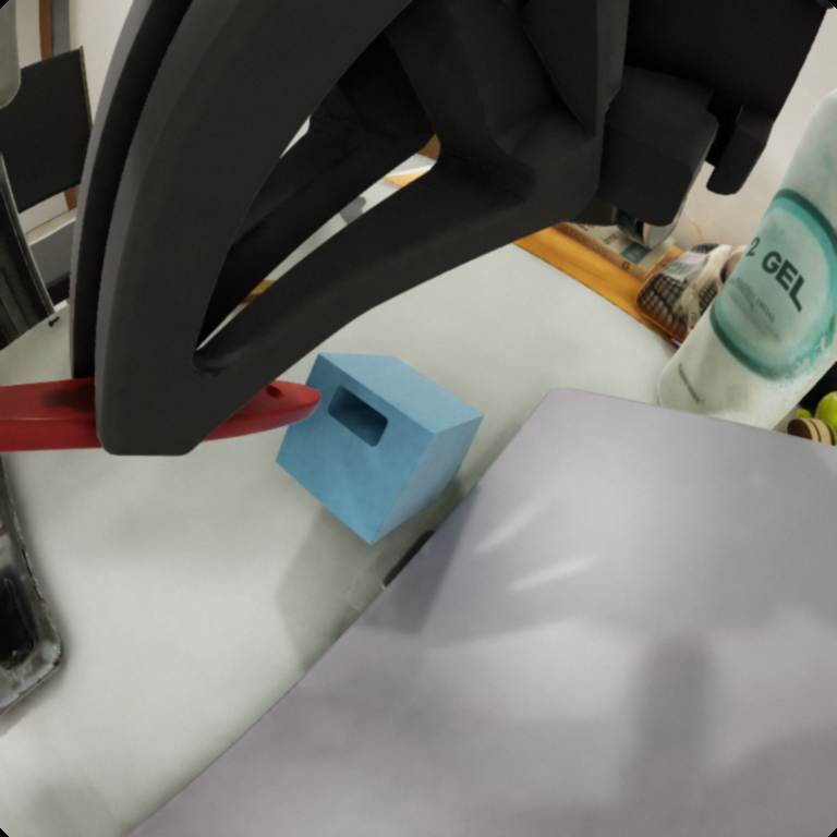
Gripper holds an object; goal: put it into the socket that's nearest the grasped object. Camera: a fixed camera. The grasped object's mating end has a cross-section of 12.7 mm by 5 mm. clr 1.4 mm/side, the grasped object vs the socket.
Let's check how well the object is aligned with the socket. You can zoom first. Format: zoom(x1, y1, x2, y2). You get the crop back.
zoom(230, 320, 410, 500)
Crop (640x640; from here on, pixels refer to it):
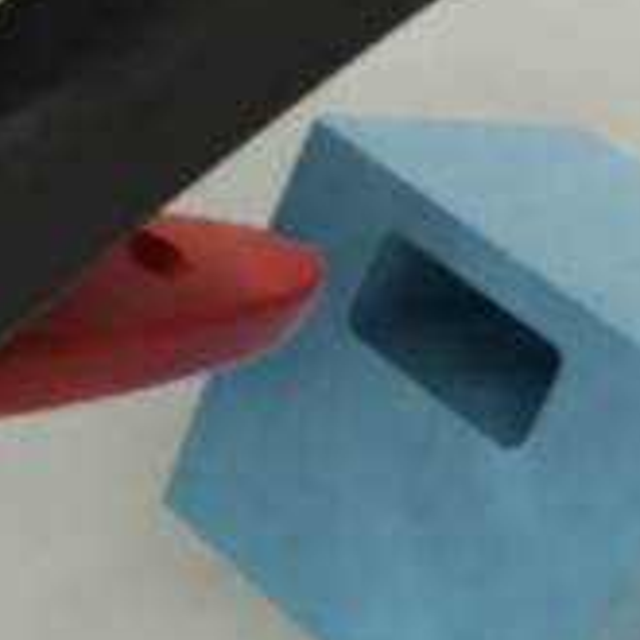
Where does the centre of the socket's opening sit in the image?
(450, 340)
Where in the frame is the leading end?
(304, 284)
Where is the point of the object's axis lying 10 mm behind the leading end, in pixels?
(194, 289)
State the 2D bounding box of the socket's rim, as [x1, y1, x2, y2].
[342, 224, 569, 459]
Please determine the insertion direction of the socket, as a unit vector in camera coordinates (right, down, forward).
[0.43, -0.11, 0.90]
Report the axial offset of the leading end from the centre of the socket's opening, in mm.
5.7 mm
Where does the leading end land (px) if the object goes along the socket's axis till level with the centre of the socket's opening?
(359, 277)
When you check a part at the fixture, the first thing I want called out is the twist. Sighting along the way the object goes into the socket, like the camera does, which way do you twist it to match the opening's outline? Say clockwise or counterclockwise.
counterclockwise
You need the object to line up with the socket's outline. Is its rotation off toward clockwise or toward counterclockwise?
It's off toward clockwise.
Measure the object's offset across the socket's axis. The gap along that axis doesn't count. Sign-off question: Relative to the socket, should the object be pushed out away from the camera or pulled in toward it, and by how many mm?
In toward the camera, 6.4 mm
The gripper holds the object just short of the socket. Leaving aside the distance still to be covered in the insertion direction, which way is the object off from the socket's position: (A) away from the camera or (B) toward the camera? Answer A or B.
A
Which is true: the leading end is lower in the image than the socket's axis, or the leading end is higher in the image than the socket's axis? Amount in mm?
higher, 4.8 mm
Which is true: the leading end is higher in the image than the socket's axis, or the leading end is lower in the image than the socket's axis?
higher
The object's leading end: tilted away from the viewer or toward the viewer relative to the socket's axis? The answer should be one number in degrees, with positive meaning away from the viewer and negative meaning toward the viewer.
1
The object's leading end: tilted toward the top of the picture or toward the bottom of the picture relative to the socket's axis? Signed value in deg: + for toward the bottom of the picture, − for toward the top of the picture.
2
